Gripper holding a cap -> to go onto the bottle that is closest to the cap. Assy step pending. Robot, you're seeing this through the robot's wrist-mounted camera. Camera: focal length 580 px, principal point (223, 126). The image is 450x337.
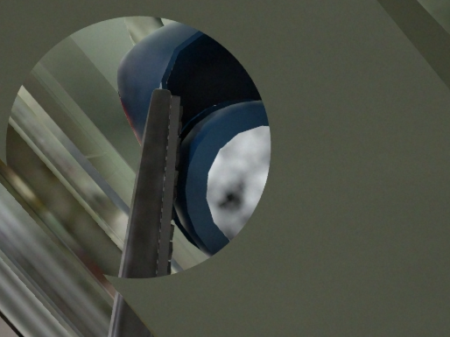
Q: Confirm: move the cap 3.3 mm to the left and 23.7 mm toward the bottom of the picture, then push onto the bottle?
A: Not yet. That move goes the wrong way. Swing the cap's tail end 3° to the left, pivoting on its leading end. Move the cap 3.3 mm to the left and 23.7 mm toward the top of the picture. Then guide it straight on.
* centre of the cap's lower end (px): (243, 179)
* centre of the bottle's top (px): (228, 90)
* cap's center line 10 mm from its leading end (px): (252, 183)
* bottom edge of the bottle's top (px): (228, 157)
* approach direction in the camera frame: [-0.14, 0.04, 0.99]
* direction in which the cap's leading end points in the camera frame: [-0.19, 0.01, 0.98]
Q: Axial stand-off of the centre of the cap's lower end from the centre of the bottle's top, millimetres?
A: Unclear when looking along the axis: roughly 2 to 18 mm. A look from the side would help.
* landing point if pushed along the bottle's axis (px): (240, 178)
